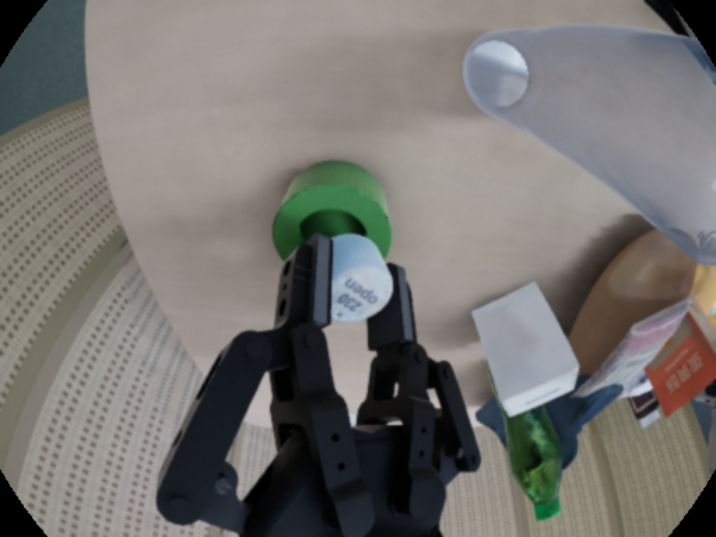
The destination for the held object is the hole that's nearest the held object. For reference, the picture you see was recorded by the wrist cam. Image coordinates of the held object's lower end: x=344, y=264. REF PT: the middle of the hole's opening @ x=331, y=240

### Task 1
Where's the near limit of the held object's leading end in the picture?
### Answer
x=346, y=232
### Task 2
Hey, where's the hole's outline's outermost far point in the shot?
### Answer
x=330, y=268
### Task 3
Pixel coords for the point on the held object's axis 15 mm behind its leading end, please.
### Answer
x=352, y=285
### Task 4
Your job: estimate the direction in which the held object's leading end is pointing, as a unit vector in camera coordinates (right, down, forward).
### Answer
[-0.27, -0.61, 0.74]
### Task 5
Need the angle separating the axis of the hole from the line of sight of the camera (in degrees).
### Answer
35
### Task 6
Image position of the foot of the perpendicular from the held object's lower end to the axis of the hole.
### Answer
x=328, y=266
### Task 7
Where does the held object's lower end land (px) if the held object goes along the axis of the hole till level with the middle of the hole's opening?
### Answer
x=345, y=237
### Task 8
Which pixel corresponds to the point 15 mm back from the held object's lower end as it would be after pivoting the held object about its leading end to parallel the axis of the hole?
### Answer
x=343, y=286
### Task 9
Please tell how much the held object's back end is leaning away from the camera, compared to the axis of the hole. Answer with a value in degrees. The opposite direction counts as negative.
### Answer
-3
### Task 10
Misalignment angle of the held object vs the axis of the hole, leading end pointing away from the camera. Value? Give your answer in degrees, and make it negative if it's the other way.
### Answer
3
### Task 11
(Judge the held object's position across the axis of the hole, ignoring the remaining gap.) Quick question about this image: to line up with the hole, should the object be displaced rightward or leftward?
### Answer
It should be displaced leftward.
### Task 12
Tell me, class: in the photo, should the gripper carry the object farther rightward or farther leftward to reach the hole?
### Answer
It should carry it farther leftward.
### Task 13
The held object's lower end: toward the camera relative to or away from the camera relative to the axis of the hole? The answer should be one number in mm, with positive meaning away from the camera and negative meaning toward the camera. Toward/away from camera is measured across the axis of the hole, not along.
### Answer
-2.4
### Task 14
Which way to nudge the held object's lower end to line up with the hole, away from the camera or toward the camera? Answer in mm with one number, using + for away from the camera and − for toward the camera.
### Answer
2.4
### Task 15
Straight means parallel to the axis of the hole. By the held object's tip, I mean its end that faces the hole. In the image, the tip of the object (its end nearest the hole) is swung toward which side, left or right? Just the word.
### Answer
left
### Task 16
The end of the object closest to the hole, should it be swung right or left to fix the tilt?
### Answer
It should be swung right.
